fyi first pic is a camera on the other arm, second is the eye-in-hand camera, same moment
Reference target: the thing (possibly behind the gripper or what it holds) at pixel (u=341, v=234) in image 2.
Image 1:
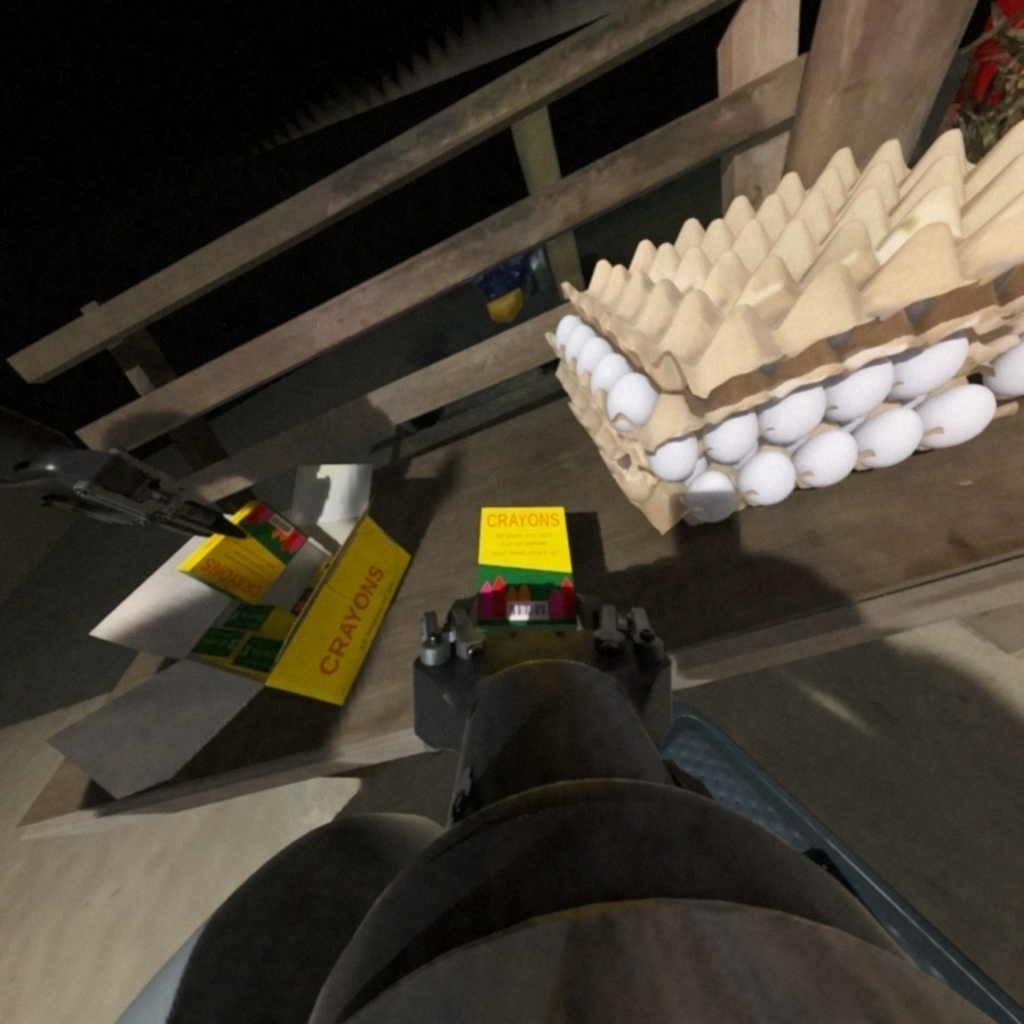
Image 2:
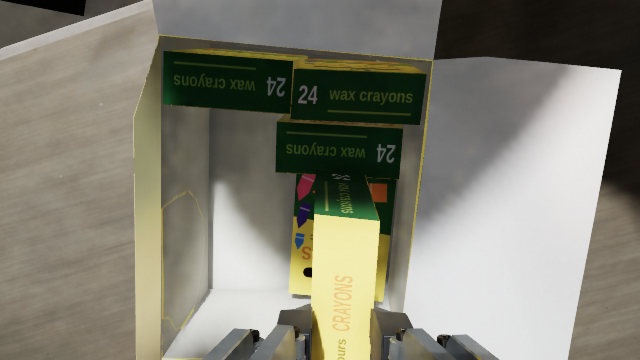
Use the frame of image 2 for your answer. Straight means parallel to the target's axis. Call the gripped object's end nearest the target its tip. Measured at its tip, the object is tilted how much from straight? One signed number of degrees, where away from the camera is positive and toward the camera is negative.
-3°
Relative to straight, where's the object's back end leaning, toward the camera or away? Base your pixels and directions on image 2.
It's leaning away from the camera.
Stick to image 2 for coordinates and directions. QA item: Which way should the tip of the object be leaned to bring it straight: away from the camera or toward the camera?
The tip should be leaned 3° away from the camera.
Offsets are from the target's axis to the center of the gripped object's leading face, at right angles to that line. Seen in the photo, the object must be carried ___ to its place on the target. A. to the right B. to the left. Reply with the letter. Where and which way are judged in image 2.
A
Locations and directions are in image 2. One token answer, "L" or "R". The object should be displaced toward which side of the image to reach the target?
R
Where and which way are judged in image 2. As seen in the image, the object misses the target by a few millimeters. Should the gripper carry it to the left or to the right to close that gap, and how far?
To the right, 3 mm
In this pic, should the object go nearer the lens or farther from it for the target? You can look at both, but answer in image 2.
Farther
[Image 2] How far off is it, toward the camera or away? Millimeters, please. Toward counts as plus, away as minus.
+12 mm
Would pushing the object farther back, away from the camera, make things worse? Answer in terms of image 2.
No
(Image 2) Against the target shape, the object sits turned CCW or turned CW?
CCW
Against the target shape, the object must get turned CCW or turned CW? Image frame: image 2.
CW
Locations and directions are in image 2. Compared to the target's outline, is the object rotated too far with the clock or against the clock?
against
